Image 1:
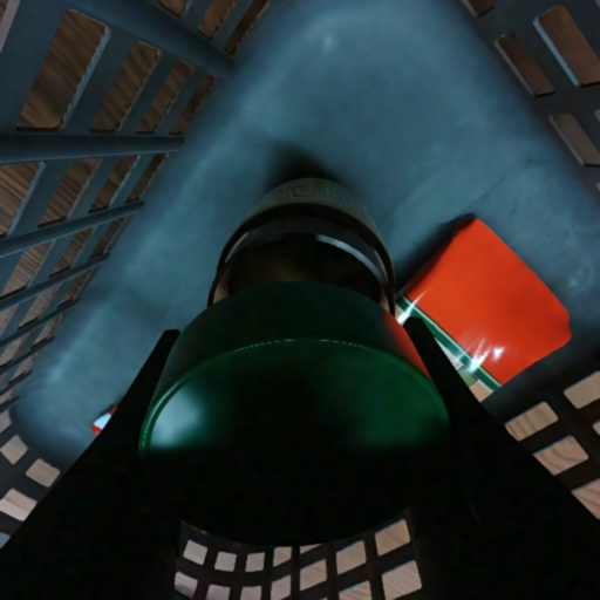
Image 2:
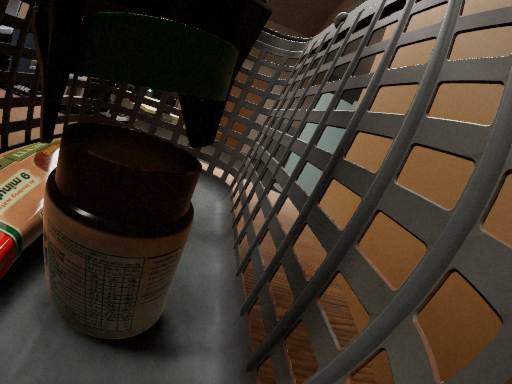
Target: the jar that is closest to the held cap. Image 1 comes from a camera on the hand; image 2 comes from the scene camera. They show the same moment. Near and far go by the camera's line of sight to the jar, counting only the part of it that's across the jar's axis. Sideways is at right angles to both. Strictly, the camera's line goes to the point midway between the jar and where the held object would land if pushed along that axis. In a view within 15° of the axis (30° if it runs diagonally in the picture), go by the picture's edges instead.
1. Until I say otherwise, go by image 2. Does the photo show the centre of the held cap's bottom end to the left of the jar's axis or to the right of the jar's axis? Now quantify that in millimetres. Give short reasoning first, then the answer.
Leading end at (147, 82), jar at (134, 143)
Gap along the axis ≈ 24.3 mm
Pushed straight on, it lands at (128, 138)
Its miss has a component of 6.9 px to the left
Scale that way ≈ 2.36 px/mm
Offset = 6.9 / 2.36 = 2.9 mm
Answer: left, 2.9 mm
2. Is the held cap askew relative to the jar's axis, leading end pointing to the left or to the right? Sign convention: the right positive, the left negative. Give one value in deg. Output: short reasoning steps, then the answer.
Leading end at (147, 82)
20 mm back along its center line: (160, 35)
If it were straight, that would be at (166, 37)
The difference has a component of 6.1 px to the left
At about 2.4 px/mm, that's 6.1 / 2.4 = 2.5 mm
Its back end leans asin(2.5 / 20) = 7° that way, so its leading end points to the right
Answer: +7
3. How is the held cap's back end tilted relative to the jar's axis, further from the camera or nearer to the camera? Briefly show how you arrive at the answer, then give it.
If it were straight, the held cap would be seen about 90° from end-on
It's seen about 87° from end-on
Its back end leans 90 - 87 = 3° nearer to the camera, so its leading end points further from the camera
Answer: nearer
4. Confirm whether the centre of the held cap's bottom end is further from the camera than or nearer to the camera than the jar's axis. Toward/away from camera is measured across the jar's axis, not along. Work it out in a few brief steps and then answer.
Image 2: leading end at (147, 82), jar at (134, 143)
Image 1: leading end at (293, 393), jar at (299, 323)
Let g be the gap along the axis, d the offset away from image 2's camera, and s the offset to the right in image 2
s ≈ -2.9 mm
In image 2 it looks 24.9 mm out along the axis: 0.97 g + 0.23 d = 24.9
In image 1 it looks 18.3 mm out along the axis: 0.53 g + 0.81 d - 0.26 s = 18.3
Solving: g = 24.3 mm, d = 5.8 mm
Answer: further
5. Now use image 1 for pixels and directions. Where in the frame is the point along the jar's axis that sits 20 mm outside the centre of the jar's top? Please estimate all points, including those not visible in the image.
(294, 363)
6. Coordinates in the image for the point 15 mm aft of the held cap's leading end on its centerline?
(297, 441)
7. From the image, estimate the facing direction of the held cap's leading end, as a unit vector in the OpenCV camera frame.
[-0.06, -0.47, 0.88]
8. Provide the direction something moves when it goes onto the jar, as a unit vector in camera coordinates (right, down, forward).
[0.07, -0.46, 0.88]
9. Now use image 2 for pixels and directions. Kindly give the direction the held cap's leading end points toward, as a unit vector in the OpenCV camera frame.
[-0.30, 0.89, 0.35]
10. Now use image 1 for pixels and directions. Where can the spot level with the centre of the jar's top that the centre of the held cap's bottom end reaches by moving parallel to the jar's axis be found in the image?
(300, 341)
